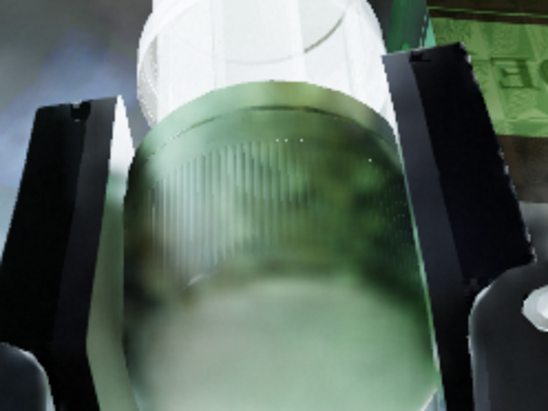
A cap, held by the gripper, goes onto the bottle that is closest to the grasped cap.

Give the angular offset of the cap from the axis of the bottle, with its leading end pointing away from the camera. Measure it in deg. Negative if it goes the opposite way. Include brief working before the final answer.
Leading end at (269, 188)
20 mm back along its center line: (283, 377)
If it were straight, that would be at (285, 379)
The difference has a component of 2.3 px closer to the camera
At about 8.53 px/mm, that's 2.3 / 8.53 = 0.3 mm
Its rear end leans asin(0.3 / 20) = 1° that way, so its leading end points farther from the camera
Answer: 1

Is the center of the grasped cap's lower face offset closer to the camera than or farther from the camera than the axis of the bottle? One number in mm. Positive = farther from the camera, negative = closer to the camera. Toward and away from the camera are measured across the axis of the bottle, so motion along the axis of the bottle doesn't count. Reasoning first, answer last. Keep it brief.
Leading end at (269, 188), bottle at (270, 161)
Gap along the axis ≈ 5.0 mm
Pushed straight on, it lands at (266, 147)
Its miss has a component of 14.3 px closer to the camera
Scale that way ≈ 8.11 px/mm
Offset = 14.3 / 8.11 = 1.8 mm
Answer: -1.8

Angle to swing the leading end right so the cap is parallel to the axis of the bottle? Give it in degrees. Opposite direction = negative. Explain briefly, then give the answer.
Leading end at (269, 188)
20 mm back along its center line: (283, 377)
If it were straight, that would be at (285, 379)
The difference has a component of 2.0 px left
At about 13.2 px/mm, that's 2.0 / 13.2 = 0.2 mm
Its rear end leans asin(0.2 / 20) = 1° that way, so its leading end points right
Answer: -1

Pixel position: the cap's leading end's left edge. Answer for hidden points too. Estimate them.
(125, 199)

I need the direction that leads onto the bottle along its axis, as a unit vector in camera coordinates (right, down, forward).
[-0.05, -0.56, 0.83]

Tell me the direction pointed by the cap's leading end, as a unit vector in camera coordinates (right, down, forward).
[-0.04, -0.54, 0.84]
